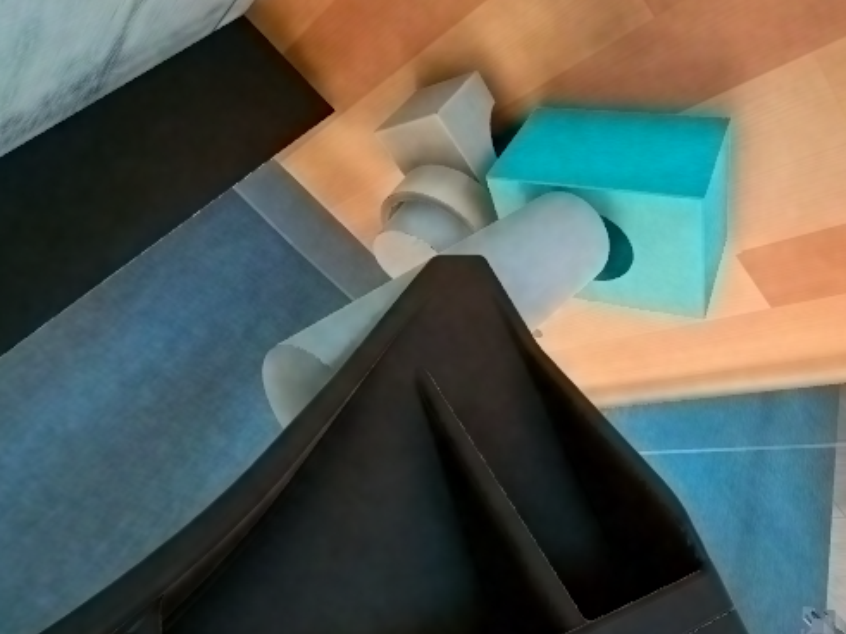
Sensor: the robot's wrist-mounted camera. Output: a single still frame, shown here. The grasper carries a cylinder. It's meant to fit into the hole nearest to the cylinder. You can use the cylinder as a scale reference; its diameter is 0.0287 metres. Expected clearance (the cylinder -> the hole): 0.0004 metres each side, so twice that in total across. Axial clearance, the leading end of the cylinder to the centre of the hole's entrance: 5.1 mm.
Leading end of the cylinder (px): (566, 237)
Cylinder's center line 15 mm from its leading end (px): (539, 257)
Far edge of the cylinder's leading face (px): (547, 270)
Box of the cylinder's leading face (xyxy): [525, 191, 609, 281]
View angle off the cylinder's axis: 38°
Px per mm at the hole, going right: 3.3
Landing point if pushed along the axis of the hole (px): (572, 226)
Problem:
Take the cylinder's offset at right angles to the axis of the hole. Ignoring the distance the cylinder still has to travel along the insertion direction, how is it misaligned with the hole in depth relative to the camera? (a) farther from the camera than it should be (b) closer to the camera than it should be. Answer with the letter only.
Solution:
b
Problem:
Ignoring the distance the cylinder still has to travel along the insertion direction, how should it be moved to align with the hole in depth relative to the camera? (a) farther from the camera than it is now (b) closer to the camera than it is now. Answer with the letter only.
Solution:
a
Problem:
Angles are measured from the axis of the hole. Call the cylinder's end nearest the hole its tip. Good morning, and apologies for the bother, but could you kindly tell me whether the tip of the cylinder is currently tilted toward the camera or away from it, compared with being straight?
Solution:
Away
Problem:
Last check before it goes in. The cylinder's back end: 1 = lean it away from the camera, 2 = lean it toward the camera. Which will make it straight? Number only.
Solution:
1
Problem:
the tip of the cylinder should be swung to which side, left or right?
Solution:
left
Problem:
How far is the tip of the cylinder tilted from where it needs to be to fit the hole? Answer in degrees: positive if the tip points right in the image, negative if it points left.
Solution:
+16°
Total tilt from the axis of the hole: 21°
